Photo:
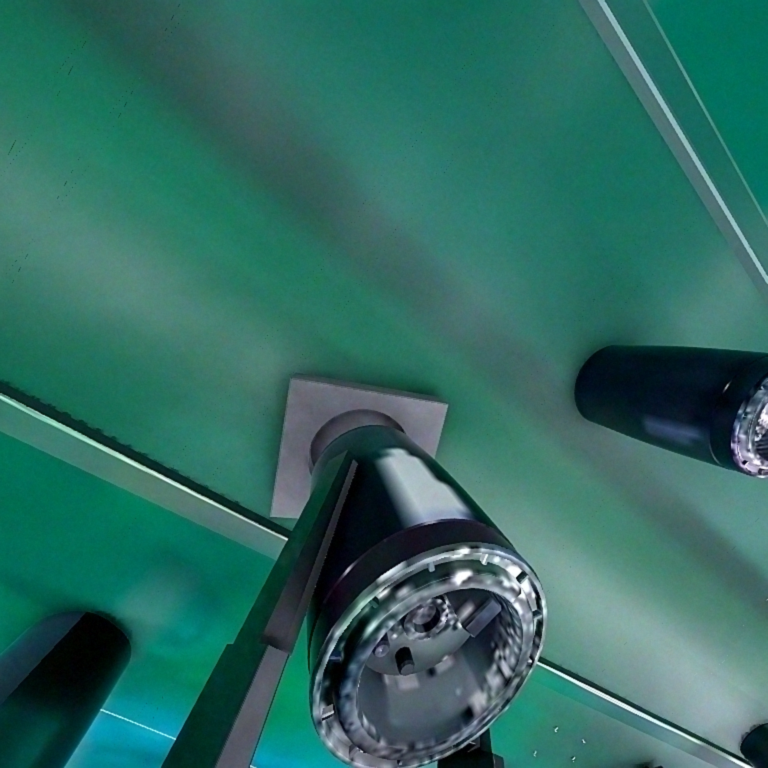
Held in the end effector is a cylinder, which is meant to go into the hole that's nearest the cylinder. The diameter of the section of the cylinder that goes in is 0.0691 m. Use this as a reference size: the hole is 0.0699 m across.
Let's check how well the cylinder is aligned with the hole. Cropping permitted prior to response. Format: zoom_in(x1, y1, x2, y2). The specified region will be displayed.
zoom_in(80, 298, 550, 768)
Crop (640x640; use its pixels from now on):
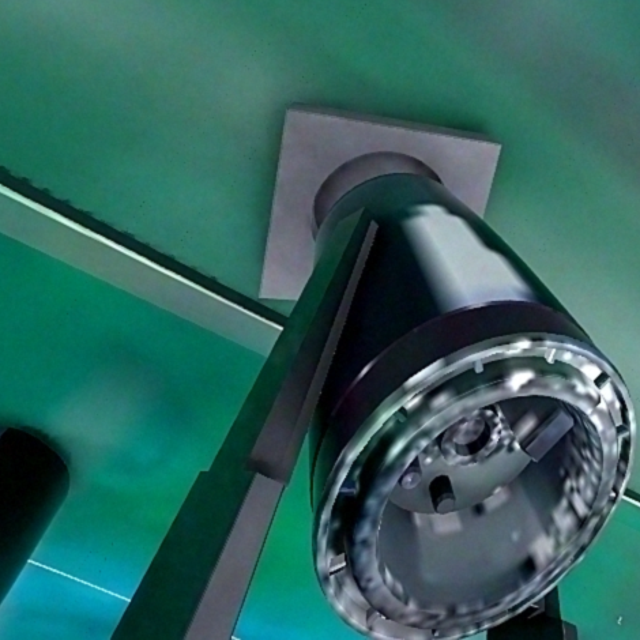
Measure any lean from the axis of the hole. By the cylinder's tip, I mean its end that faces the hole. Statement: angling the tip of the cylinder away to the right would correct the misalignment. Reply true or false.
true
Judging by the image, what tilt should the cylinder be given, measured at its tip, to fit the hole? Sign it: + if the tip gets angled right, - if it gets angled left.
6°
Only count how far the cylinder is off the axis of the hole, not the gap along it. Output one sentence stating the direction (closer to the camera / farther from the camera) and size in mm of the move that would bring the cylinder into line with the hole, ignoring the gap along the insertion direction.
Move it 2 mm closer to the camera.
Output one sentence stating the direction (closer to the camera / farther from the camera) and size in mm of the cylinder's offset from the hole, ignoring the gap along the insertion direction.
The cylinder is 2 mm farther from the camera.
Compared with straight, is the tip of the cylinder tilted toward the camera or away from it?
The tip is tilted 2° away from the camera.
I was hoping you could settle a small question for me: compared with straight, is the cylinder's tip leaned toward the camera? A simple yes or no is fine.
No
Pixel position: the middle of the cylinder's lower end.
(395, 248)
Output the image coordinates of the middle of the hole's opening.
(382, 218)
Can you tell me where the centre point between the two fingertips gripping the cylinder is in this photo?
(442, 292)
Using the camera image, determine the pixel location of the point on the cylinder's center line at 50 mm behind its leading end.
(430, 333)
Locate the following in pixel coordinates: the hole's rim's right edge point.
(450, 204)
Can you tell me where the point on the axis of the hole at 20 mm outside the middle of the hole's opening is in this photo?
(386, 240)
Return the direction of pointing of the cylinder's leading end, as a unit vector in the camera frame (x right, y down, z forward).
[-0.25, -0.15, 0.95]
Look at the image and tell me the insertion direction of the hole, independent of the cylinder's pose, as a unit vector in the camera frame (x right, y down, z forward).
[-0.16, -0.20, 0.97]
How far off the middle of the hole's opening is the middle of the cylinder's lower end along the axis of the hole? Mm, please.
24 mm
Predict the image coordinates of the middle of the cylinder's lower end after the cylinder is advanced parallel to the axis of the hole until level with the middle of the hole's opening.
(390, 221)
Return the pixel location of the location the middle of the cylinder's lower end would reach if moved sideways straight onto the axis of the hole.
(386, 245)
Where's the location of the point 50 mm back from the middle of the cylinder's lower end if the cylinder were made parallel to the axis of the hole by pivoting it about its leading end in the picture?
(414, 342)
